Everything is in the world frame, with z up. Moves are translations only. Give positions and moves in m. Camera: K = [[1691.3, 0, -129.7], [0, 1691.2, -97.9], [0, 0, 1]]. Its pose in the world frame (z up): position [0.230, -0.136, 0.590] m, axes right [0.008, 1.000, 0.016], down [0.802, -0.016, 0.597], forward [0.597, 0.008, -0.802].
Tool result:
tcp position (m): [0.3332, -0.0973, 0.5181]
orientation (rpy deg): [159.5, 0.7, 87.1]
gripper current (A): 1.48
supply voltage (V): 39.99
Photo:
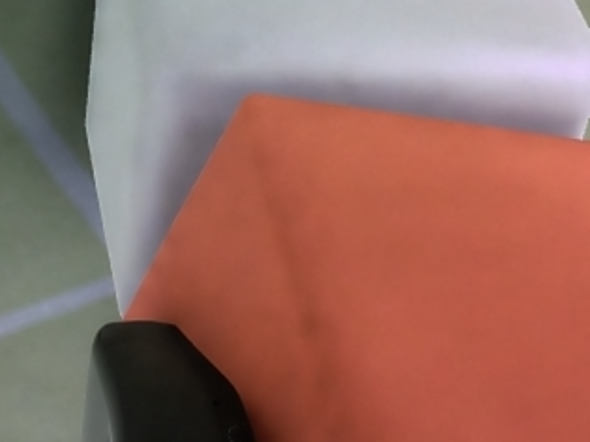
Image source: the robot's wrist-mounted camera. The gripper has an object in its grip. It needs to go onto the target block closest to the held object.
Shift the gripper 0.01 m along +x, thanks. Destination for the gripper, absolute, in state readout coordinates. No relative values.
[0.3432, -0.0973, 0.5181]
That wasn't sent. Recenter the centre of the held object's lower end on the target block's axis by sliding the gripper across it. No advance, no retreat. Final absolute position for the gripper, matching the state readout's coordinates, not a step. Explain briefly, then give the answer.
Now at [0.3332, -0.0973, 0.5181]
Move by [0.0005, -0.0003, 0.0000]
x: 0.3332 + 0.0005 = 0.3337
y: -0.0973 - 0.0003 = -0.0976
z: 0.5181 + 0.0000 = 0.5181
Answer: [0.3337, -0.0976, 0.5181]
